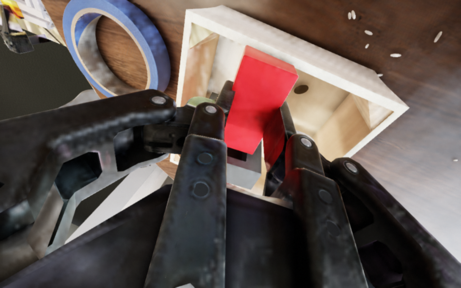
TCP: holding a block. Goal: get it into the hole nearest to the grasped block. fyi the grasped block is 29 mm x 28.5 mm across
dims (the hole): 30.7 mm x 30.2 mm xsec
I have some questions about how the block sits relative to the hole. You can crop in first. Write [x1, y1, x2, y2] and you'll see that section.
[140, 0, 320, 180]
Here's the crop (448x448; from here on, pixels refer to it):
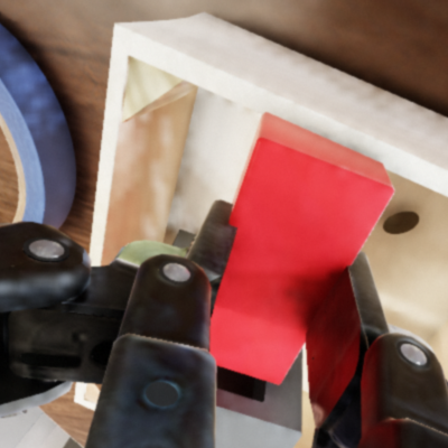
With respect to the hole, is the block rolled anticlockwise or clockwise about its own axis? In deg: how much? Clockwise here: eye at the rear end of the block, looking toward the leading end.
1.1° anticlockwise
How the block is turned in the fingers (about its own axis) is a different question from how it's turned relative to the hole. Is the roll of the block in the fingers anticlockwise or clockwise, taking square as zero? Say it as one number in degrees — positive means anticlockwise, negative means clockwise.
+1.5
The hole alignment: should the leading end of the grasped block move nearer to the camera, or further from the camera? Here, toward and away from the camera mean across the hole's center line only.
Nearer
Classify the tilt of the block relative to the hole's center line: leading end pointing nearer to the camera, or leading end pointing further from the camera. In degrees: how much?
0.4° nearer
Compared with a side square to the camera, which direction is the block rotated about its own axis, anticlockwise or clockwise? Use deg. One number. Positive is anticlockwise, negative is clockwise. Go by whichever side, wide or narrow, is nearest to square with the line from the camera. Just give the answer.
+9.7
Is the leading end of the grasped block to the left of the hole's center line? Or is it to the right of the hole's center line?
Right
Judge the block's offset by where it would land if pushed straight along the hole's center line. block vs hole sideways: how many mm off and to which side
3.3 mm, right
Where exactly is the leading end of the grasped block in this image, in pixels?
[237, 339]
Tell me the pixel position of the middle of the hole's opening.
[220, 351]
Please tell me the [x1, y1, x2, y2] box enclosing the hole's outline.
[159, 307, 270, 402]
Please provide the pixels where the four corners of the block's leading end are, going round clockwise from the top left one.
[199, 298], [282, 325], [280, 386], [182, 356]
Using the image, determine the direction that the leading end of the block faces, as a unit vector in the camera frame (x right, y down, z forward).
[-0.30, 0.68, 0.66]
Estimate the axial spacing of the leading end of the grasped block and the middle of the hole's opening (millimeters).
3.8
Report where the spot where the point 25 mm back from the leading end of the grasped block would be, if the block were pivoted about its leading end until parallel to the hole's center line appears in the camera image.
[265, 272]
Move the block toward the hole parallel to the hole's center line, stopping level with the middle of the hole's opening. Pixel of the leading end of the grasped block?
[233, 348]
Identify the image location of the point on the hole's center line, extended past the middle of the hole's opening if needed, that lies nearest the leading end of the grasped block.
[223, 342]
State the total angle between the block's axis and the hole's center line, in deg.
1.0
